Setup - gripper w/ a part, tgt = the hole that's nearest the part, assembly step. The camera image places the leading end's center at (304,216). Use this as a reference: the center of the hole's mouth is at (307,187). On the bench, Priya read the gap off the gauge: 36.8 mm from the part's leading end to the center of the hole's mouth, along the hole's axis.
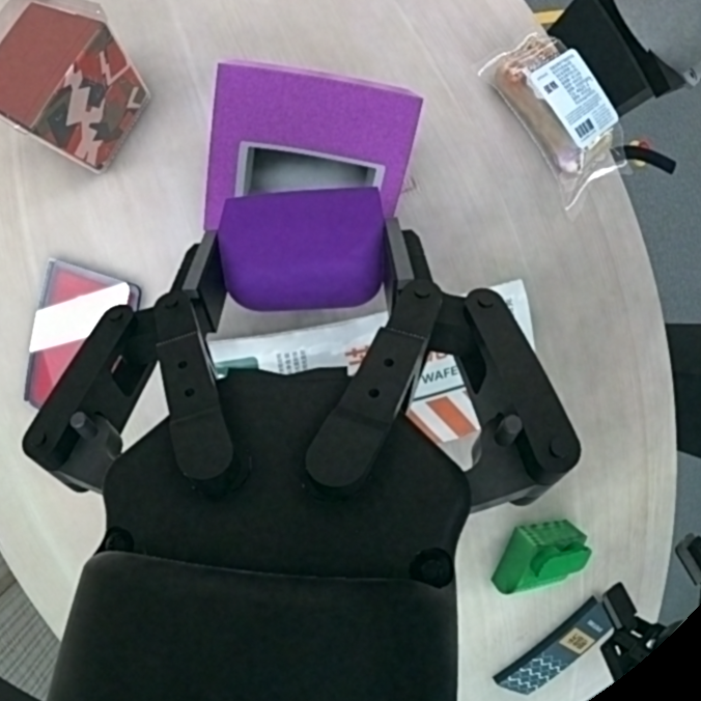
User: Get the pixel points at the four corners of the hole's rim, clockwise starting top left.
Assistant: (248,144), (377,167), (362,227), (241,205)
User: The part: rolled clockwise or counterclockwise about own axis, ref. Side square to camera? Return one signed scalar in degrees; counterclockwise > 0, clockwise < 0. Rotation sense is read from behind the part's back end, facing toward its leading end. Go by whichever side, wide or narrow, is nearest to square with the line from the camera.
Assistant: 7
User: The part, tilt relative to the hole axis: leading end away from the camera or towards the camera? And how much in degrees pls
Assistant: towards, 20 degrees
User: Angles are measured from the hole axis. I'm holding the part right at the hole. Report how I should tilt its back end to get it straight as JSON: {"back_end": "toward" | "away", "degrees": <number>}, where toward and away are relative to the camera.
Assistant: {"back_end": "toward", "degrees": 20}
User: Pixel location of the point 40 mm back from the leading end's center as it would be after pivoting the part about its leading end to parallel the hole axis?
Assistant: (298,267)
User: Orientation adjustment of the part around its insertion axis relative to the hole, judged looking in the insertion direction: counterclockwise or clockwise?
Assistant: clockwise
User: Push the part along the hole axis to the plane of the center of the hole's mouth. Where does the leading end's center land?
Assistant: (308,186)
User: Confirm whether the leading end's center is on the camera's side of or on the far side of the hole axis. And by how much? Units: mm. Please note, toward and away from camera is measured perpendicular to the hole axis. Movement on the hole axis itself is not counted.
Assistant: camera's side, 0.5 mm
